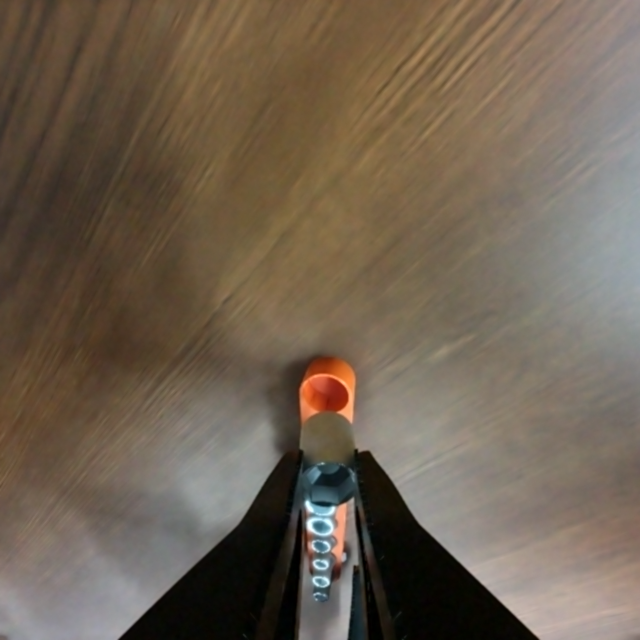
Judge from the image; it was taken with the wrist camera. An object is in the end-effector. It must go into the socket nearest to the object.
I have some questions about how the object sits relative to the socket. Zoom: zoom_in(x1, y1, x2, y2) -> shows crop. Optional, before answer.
zoom_in(220, 350, 430, 560)
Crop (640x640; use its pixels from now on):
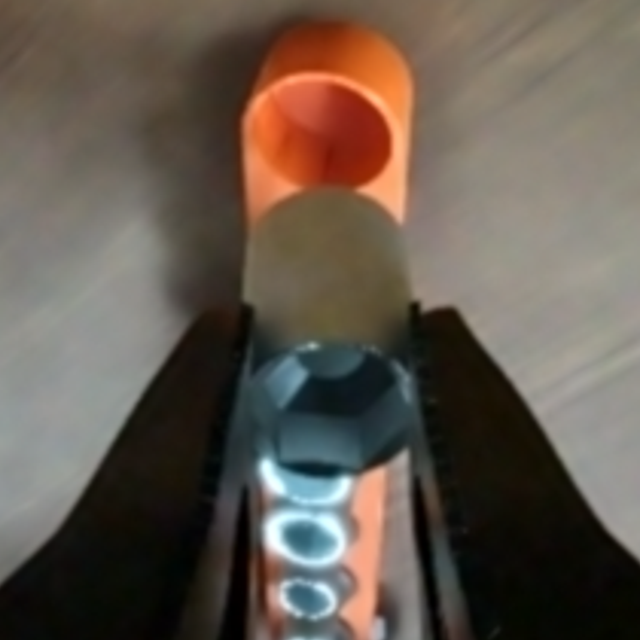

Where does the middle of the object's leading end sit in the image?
(326, 249)

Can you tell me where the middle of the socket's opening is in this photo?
(322, 137)

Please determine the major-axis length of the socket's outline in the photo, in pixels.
141 px

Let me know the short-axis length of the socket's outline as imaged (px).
110 px

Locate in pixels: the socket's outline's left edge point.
(253, 120)

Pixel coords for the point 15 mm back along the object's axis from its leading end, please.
(330, 362)

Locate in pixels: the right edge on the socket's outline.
(390, 155)

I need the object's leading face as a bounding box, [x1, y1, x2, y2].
[247, 182, 406, 312]

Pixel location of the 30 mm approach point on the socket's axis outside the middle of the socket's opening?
(267, 346)

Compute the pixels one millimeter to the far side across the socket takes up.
6.9

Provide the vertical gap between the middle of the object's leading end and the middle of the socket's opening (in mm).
17.7 mm

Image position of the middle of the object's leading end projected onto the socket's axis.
(292, 249)

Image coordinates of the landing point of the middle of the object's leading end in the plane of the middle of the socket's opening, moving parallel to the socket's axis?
(351, 137)

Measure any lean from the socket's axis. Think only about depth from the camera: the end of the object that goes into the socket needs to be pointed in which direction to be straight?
Toward the camera

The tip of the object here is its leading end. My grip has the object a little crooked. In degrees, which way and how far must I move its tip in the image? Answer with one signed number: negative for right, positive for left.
-9°

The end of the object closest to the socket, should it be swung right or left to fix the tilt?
It should be swung right.

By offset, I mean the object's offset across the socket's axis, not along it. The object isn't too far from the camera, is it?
No, it isn't.

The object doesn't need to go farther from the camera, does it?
Yes, it does.

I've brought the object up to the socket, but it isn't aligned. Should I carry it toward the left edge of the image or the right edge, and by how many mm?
The left edge, 3.3 mm

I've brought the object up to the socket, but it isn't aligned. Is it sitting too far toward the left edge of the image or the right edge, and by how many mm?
The right edge, 3.3 mm
